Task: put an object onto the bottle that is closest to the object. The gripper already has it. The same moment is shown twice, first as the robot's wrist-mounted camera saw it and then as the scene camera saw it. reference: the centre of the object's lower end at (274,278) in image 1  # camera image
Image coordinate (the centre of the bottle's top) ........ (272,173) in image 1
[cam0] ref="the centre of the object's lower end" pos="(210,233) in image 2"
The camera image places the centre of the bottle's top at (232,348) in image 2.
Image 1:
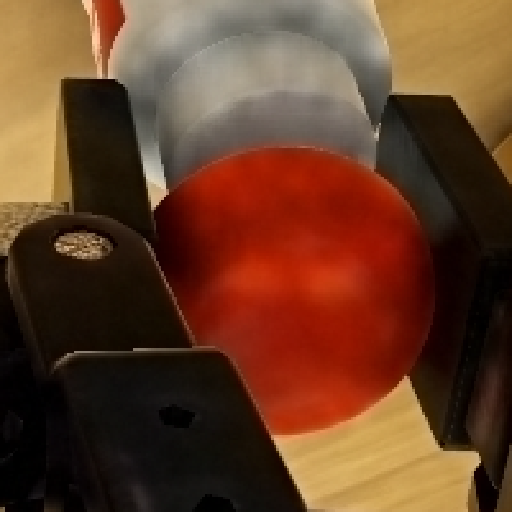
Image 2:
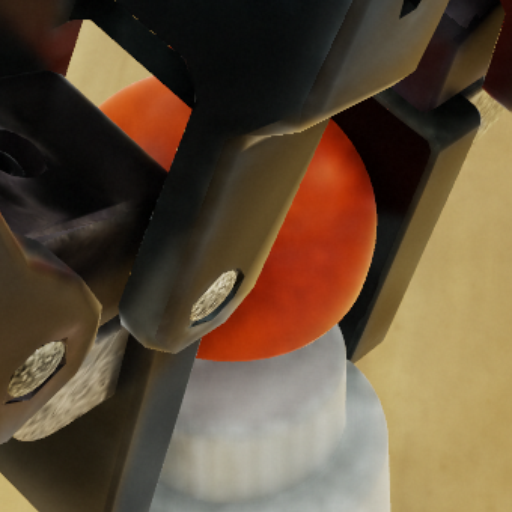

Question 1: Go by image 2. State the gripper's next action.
Tilt the object's tail end 13° to the left and 8° further from the camera, pivoting on its leading end. Move the object 1 mm to the right and 4 mm nearer to the camera. Then guide it straight on.
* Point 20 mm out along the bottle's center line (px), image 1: (312,313)
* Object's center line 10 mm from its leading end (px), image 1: (291,331)
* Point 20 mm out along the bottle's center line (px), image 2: (224,190)
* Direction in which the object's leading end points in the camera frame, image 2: [-0.22, 0.61, 0.76]
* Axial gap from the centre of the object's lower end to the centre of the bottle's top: 12 mm
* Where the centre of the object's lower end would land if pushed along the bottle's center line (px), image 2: (216,323)
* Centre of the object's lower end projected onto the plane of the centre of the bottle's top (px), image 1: (253,199)
